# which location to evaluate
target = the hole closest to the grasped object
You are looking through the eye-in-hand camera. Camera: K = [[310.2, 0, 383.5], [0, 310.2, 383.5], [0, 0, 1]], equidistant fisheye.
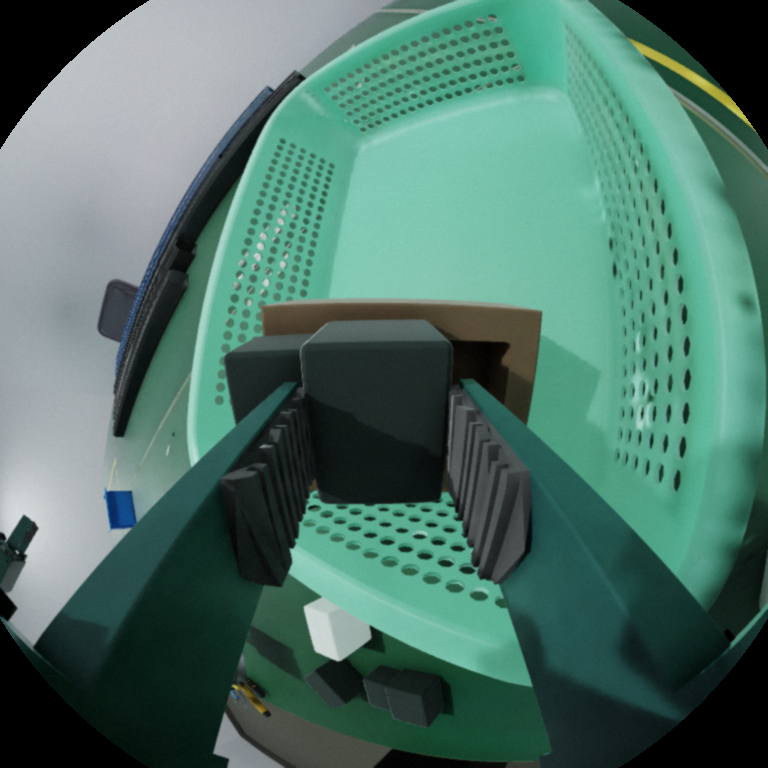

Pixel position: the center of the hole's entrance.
(423, 404)

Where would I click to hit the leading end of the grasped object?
(340, 384)

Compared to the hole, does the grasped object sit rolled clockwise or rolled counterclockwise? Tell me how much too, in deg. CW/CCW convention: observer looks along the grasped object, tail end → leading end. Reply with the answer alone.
counterclockwise, 1°

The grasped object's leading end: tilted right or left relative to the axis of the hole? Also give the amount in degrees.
left, 1°

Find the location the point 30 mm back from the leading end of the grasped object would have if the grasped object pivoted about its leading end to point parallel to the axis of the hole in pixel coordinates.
(325, 418)

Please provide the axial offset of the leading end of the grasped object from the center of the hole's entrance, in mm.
1.3 mm

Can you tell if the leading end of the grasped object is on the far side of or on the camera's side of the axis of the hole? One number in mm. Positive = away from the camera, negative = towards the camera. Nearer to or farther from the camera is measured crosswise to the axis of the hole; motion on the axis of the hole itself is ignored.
-7.0

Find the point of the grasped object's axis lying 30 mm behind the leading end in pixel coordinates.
(328, 421)

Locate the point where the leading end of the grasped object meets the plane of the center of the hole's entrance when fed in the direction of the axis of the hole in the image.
(341, 383)
